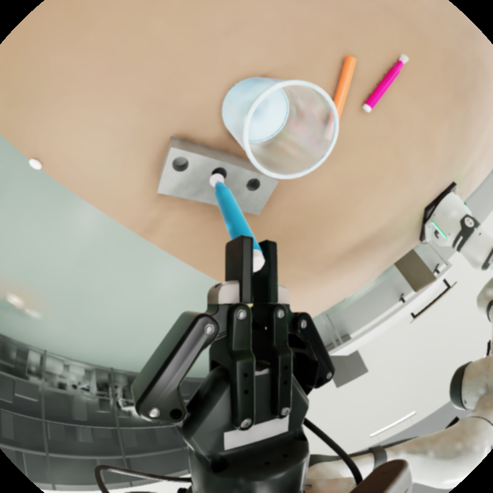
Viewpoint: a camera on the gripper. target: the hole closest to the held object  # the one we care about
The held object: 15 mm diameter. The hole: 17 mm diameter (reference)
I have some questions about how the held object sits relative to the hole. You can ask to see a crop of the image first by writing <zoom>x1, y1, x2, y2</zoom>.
<zoom>160, 140, 260, 240</zoom>
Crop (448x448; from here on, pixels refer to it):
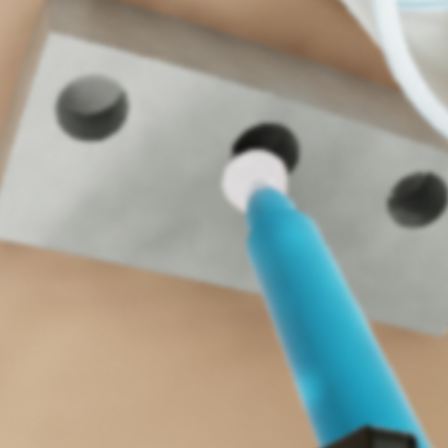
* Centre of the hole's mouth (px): [265, 154]
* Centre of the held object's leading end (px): [253, 177]
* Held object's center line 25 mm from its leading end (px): [273, 222]
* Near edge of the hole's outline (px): [253, 126]
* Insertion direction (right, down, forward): [-0.29, -0.69, 0.66]
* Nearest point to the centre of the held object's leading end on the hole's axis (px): [276, 178]
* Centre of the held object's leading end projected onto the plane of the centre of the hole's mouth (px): [243, 153]
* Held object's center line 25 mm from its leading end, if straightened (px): [275, 231]
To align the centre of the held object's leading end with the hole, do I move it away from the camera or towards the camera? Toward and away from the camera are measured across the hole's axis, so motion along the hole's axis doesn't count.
Away
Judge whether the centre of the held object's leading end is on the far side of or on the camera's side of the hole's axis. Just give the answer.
Camera's side
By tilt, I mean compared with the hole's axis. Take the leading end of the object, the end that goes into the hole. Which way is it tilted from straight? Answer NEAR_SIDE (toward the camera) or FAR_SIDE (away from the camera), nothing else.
FAR_SIDE
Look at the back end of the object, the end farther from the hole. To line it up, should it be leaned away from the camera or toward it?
Away
